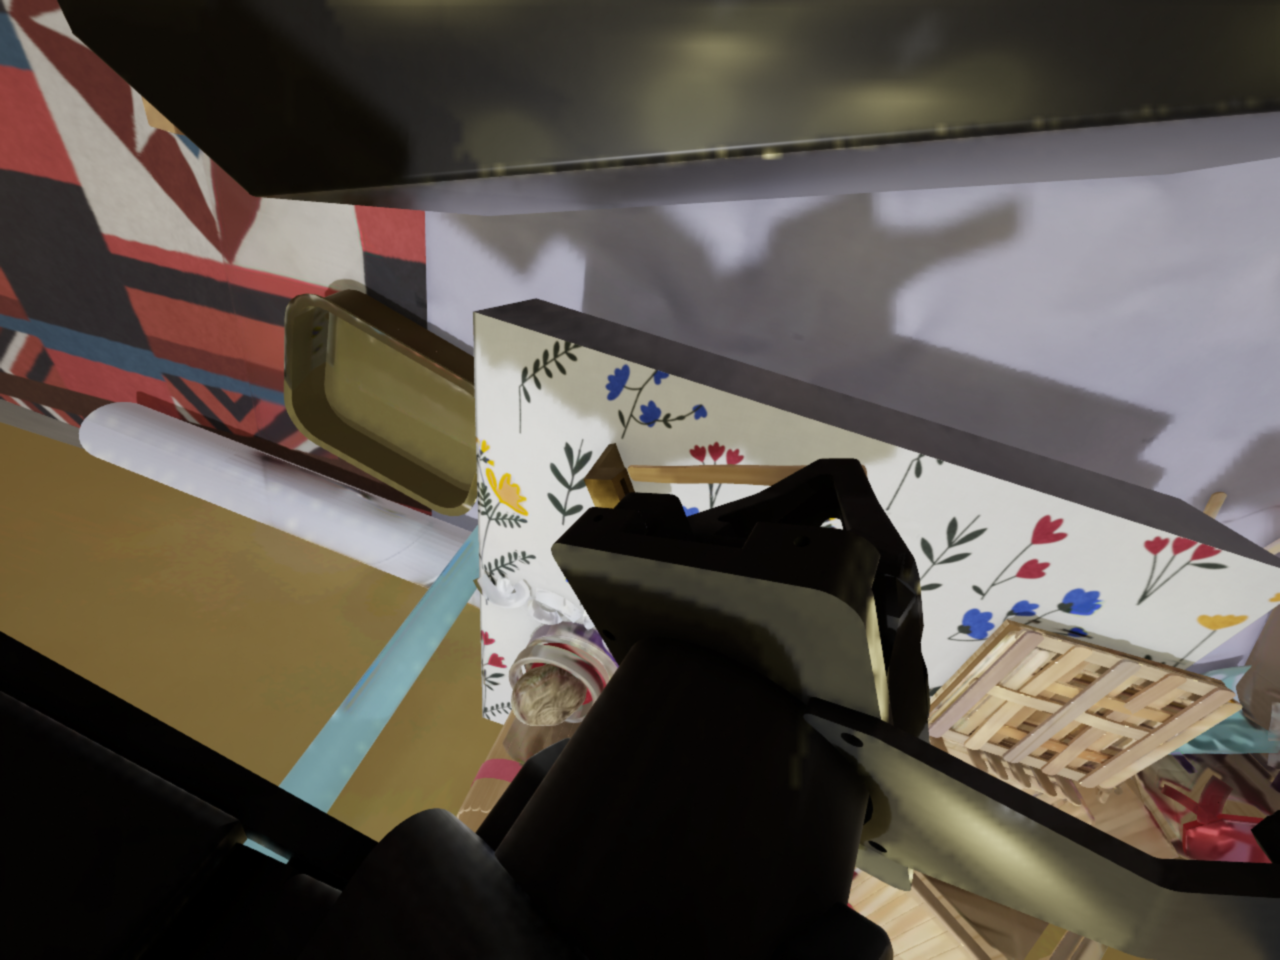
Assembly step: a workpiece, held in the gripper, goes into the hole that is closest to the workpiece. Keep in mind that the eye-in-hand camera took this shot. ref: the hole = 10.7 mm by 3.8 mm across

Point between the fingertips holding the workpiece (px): [840, 473]
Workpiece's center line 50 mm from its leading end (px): [713, 474]
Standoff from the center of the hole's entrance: 5 mm
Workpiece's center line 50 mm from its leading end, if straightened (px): [712, 474]
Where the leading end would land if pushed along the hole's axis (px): [623, 473]
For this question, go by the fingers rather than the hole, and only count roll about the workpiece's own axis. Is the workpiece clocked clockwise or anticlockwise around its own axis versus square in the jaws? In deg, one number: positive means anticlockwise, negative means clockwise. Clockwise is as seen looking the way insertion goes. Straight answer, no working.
0
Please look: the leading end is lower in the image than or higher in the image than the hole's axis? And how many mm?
Higher, 8 mm
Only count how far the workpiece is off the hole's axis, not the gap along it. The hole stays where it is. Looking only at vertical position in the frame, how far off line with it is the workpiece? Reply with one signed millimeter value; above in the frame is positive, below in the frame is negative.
+8 mm
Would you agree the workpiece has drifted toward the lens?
Yes
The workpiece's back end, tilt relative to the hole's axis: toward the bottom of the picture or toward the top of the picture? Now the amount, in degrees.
0 deg
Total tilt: 1 deg
